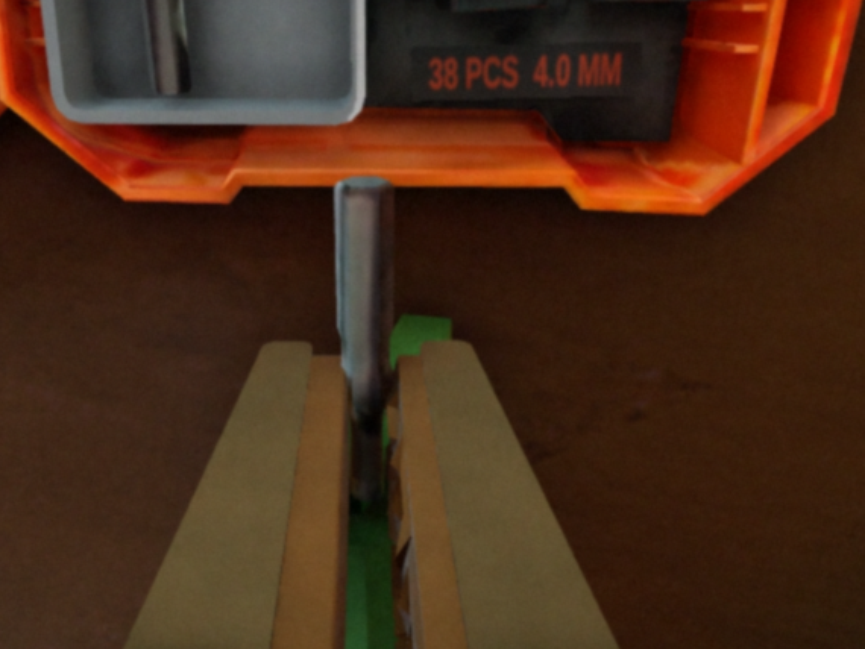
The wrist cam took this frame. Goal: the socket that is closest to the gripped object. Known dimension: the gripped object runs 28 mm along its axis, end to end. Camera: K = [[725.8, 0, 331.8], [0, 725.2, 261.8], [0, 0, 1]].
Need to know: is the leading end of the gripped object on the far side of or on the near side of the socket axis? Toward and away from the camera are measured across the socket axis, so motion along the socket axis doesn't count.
near side
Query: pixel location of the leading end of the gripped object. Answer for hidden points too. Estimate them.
[367, 493]
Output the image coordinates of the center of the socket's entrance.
[344, 495]
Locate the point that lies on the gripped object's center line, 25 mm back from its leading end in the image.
[364, 219]
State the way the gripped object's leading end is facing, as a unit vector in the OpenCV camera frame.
[0.02, 0.94, 0.33]
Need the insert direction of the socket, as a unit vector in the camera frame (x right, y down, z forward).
[0.04, 0.94, 0.34]
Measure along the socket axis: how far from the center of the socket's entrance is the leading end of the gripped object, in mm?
2.4 mm
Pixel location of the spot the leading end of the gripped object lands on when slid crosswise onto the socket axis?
[343, 473]
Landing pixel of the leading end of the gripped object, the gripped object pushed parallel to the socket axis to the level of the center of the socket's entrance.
[367, 516]
